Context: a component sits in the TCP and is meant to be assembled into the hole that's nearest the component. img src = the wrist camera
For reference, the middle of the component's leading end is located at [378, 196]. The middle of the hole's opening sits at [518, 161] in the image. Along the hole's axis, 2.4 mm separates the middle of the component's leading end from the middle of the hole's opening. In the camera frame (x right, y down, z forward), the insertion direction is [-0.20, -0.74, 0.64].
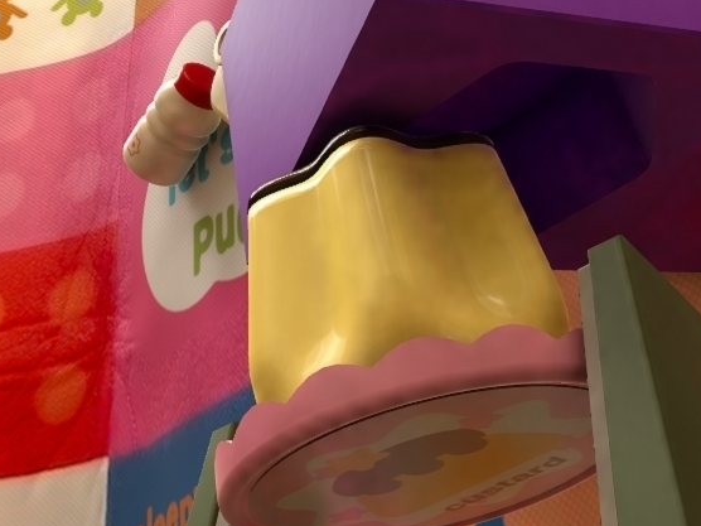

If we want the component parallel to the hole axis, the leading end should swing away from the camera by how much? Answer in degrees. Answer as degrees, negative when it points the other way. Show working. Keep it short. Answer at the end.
If it were straight, the component would be seen about 57° from end-on
It's seen about 58° from end-on
Its back end leans 58 - 57 = 1° away from the camera, so its leading end points towards the camera
Answer: 1

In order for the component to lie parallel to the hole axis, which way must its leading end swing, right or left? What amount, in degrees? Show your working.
Leading end at [378, 196]
30 mm back along its center line: [420, 379]
If it were straight, that would be at [420, 378]
The difference has a component of 0.5 px left
At about 7.3 px/mm, that's 0.5 / 7.3 = 0.1 mm
Its back end leans asin(0.1 / 30) = 0° that way
Answer: 0 deg

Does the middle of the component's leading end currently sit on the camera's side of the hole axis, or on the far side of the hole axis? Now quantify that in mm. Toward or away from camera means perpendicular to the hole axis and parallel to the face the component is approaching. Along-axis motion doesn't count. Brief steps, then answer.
Leading end at [378, 196], hole at [518, 161]
Gap along the axis ≈ 2.4 mm
Pushed straight in, it lands at [375, 183]
Its miss has a component of 17.9 px towards the camera
Scale that way ≈ 3.45 px/mm
Offset = 17.9 / 3.45 = 5.2 mm
Answer: 5.2 mm to the camera's side

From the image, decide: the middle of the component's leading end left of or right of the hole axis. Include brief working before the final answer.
Leading end at [378, 196], hole at [518, 161]
Gap along the axis ≈ 2.4 mm
Pushed straight in, it lands at [375, 183]
Its miss has a component of 143.5 px left
Scale that way ≈ 6.3 px/mm
Offset = 143.5 / 6.3 = 22.8 mm
Answer: left

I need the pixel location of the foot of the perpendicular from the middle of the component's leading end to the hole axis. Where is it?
[522, 173]

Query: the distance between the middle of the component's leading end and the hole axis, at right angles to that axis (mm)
23.4
